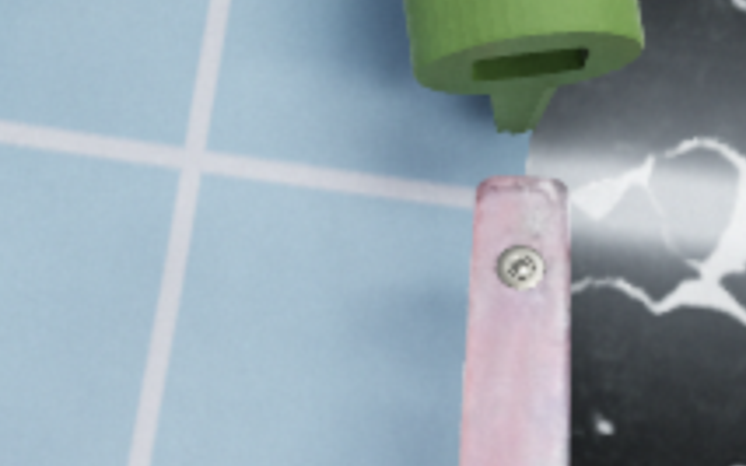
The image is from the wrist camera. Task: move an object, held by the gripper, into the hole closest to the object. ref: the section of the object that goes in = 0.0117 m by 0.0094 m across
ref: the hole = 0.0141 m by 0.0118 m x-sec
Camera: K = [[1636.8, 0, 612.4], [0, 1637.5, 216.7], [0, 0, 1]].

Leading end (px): [523, 190]
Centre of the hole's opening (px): [529, 65]
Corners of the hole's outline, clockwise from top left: [472, 59], [591, 45], [583, 70], [470, 83]
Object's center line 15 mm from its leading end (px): [519, 305]
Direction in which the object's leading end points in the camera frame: [0.00, -0.88, 0.47]
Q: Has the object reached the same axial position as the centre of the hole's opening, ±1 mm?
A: No
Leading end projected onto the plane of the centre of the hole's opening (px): [506, 67]
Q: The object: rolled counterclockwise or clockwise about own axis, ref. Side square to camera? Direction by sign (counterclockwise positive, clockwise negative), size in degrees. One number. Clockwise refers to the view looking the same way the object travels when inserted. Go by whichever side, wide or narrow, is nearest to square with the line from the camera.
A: 0
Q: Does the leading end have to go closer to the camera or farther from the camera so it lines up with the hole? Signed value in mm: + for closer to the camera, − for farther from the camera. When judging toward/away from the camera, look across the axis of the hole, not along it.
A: 0
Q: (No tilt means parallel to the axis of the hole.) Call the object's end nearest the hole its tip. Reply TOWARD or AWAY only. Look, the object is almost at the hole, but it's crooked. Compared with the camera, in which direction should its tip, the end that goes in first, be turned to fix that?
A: TOWARD
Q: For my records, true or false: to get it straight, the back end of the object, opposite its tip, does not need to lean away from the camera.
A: False
